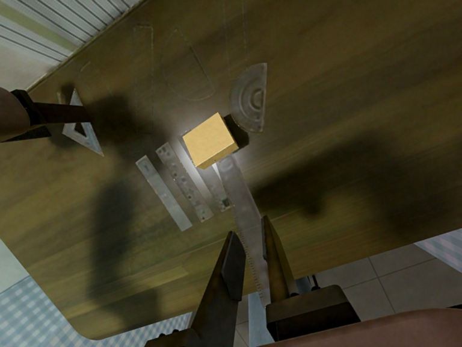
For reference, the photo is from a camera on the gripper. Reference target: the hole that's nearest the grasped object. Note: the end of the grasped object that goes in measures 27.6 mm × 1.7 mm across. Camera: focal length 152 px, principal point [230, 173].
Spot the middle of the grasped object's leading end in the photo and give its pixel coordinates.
[224, 157]
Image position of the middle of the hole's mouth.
[224, 155]
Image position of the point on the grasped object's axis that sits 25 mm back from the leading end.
[229, 171]
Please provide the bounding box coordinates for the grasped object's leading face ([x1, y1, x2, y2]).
[215, 152, 232, 162]
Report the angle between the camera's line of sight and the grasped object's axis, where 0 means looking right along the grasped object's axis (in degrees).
47
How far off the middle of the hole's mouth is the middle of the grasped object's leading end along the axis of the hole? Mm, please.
3.4 mm
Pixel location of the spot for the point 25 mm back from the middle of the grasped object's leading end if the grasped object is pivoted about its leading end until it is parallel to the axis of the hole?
[231, 173]
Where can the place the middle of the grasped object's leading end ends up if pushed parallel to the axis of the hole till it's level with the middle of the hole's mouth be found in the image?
[223, 155]
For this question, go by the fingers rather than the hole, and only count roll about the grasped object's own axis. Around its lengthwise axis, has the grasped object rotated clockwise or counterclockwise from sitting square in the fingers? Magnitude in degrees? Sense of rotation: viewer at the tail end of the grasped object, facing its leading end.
1 degree clockwise
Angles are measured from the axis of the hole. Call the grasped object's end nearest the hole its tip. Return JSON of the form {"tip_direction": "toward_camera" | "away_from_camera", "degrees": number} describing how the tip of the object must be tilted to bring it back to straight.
{"tip_direction": "toward_camera", "degrees": 19}
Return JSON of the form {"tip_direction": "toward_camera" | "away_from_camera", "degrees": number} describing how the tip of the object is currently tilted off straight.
{"tip_direction": "away_from_camera", "degrees": 19}
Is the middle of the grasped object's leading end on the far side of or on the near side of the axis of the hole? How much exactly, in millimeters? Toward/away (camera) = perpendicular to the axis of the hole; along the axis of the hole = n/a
Unclear from this view: somewhere between 6.0 mm to the near side and 9.0 mm to the far side. A closer look or another angle would help.
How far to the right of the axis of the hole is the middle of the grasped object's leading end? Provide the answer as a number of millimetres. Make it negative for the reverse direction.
-1.7
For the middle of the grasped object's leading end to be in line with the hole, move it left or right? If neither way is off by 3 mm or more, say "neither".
neither
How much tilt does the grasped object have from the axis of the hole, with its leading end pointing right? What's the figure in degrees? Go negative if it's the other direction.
4
